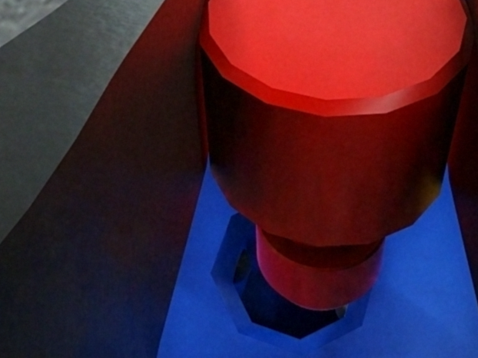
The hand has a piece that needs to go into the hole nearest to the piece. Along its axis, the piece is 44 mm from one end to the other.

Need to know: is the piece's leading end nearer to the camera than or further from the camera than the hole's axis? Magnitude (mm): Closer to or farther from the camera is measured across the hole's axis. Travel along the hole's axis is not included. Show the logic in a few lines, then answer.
Bottom at [317, 269], hole at [294, 268]
Gap along the axis ≈ 7.3 mm
Pushed straight in, it lands at [315, 285]
Its miss has a component of 13.7 px nearer to the camera
Scale that way ≈ 6.99 px/mm
Offset = 13.7 / 6.99 = 2.0 mm
Answer: nearer, 2.0 mm
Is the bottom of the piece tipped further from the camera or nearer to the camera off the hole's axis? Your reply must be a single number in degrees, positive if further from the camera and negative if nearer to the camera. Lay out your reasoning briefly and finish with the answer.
If it were straight, the piece would be seen about 17° from end-on
It's seen about 33° from end-on
Its upper end leans 33 - 17 = 16° further from the camera, so its bottom points nearer to the camera
Answer: -16
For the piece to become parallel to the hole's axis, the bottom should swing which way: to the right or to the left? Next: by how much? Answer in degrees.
left, 2°
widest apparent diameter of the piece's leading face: 103 px
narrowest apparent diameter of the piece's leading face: 87 px
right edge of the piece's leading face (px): [369, 276]
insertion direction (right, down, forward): [0.08, 0.52, 0.85]
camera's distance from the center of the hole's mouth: 11.8 cm
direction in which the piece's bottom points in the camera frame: [0.06, 0.74, 0.67]
